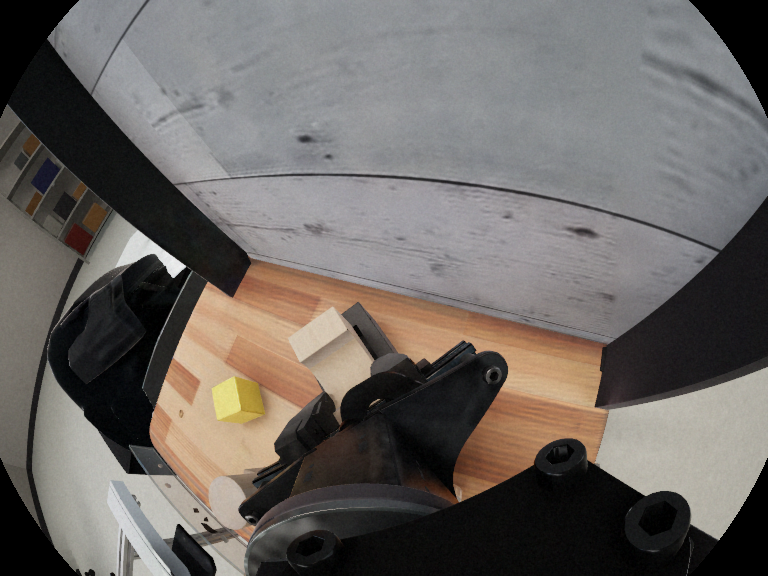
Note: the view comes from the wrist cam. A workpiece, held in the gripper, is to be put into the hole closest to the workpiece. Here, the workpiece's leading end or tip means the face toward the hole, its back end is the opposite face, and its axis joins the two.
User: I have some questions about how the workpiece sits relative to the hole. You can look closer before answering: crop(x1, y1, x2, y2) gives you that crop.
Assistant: crop(250, 230, 500, 480)
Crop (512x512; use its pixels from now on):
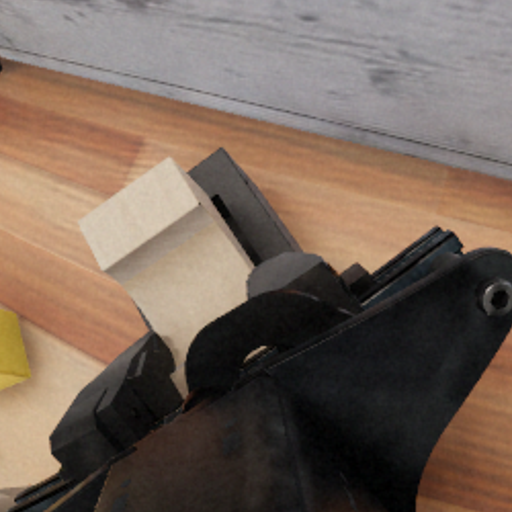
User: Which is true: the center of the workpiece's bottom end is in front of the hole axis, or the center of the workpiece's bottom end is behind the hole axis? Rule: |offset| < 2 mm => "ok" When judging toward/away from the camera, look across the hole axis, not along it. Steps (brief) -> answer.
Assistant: Leading end at (218, 307), hole at (227, 311)
Gap along the axis ≈ 6.4 mm
Pushed straight in, it lands at (226, 310)
Its miss has a component of 0.9 px away from the viewer
Scale that way ≈ 3.33 px/mm
Offset = 0.9 / 3.33 = 0.3 mm
So: ok
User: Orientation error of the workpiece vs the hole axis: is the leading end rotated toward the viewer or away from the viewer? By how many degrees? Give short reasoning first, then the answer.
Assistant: Leading end at (218, 307)
20 mm back along its center line: (194, 296)
If it were straight, that would be at (188, 294)
The difference has a component of 6.0 px toward the viewer
At about 3.79 px/mm, that's 6.0 / 3.79 = 1.6 mm
Its back end leans asin(1.6 / 20) = 5° that way, so its leading end points away from the viewer
So: away, 5°
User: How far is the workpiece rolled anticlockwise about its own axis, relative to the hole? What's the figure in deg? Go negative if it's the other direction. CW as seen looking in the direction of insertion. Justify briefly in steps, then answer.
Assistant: Across its leading end, its midline runs from (175, 336) to (262, 277)
Matched to the hole, that would run from (175, 336) to (262, 277)
So it's rolled about 0°
So: 0
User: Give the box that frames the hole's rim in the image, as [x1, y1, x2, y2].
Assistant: [132, 193, 339, 439]
